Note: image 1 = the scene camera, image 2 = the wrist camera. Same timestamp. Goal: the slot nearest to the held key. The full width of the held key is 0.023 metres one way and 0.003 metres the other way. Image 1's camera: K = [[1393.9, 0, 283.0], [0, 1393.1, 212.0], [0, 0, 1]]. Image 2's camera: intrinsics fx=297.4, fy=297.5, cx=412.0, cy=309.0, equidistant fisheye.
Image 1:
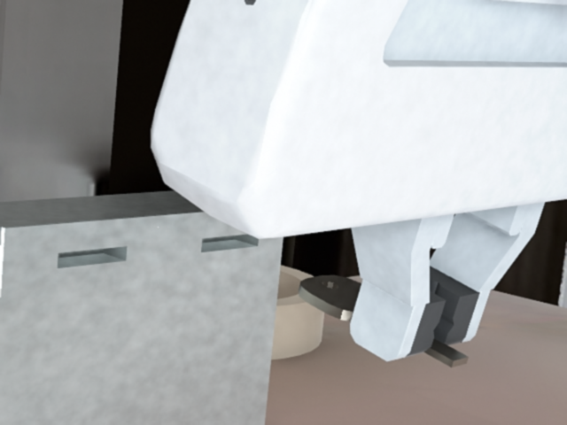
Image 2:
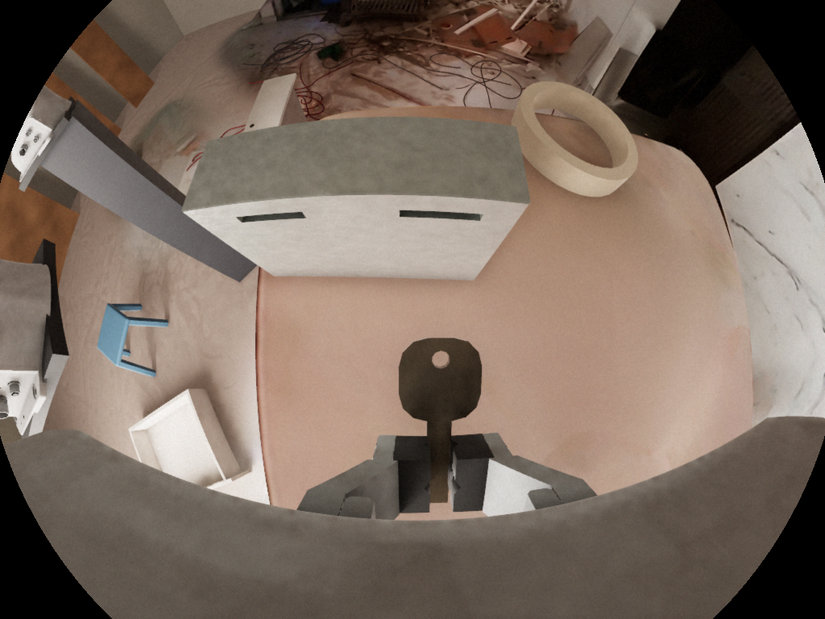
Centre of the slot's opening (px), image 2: (441,215)
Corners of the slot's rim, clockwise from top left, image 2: (399,210), (483,214), (480,220), (399,217)
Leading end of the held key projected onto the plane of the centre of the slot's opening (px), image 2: (441,221)
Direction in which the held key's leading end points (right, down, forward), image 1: [-0.71, -0.37, 0.60]
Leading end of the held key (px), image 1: (314,281)
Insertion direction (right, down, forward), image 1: [-0.72, -0.19, 0.67]
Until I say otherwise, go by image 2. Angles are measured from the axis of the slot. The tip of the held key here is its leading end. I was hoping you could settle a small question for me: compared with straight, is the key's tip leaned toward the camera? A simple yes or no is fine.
Yes
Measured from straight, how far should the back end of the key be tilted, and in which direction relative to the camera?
11°, toward the camera
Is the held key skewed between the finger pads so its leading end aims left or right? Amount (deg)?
0 deg
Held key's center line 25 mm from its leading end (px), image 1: (378,317)
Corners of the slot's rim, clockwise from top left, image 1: (202,238), (259,232), (258,246), (201,252)
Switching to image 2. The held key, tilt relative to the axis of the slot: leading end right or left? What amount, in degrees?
Left, 1 deg
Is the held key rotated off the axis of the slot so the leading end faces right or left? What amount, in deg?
Left, 1 deg
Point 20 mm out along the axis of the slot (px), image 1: (277,256)
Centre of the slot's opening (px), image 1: (230,242)
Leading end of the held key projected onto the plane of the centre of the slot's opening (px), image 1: (230,255)
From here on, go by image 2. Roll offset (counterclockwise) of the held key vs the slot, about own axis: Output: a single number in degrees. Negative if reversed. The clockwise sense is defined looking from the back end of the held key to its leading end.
1
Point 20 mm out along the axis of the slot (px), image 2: (440,280)
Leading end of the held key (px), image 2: (440,337)
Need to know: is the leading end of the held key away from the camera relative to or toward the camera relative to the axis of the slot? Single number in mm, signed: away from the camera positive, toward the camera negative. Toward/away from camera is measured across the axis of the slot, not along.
4.3
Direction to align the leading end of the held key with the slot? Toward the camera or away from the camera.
Toward
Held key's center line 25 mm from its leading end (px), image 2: (439,422)
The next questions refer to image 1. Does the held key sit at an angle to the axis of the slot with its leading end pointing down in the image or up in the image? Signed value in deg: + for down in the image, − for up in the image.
-10
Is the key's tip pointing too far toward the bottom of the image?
No
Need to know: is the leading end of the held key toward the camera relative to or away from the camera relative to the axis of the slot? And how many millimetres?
Away, 1.7 mm
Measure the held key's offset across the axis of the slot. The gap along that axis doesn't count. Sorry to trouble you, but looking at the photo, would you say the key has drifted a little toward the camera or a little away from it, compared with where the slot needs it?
away
